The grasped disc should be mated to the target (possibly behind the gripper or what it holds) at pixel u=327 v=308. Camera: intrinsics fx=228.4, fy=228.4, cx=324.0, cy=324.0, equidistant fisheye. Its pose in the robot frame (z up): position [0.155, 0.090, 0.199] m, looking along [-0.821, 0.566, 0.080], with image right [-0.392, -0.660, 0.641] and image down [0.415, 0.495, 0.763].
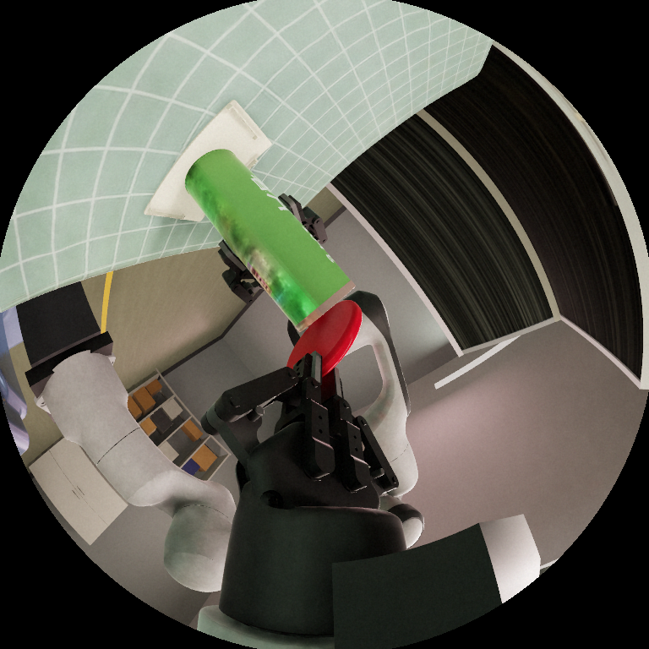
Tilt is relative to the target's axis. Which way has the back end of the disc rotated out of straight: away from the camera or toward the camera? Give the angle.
Away from the camera, 14°

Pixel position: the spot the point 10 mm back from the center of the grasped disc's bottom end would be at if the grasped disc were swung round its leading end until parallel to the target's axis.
[323, 345]

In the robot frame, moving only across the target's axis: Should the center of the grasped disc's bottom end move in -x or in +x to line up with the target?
-x

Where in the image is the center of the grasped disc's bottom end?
[317, 337]

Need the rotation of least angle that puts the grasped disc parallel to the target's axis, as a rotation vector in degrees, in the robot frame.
[1, 16, 0]

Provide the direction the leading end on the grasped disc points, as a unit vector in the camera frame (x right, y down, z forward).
[-0.72, -0.62, -0.32]

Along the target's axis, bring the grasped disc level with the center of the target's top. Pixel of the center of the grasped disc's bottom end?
[307, 325]

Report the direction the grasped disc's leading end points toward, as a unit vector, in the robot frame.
[0.28, -0.01, -0.96]

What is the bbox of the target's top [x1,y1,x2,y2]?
[299, 285, 355, 332]

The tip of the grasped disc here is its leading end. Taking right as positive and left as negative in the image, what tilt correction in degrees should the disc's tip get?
9°

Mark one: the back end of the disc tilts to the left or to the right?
right

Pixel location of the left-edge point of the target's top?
[299, 332]
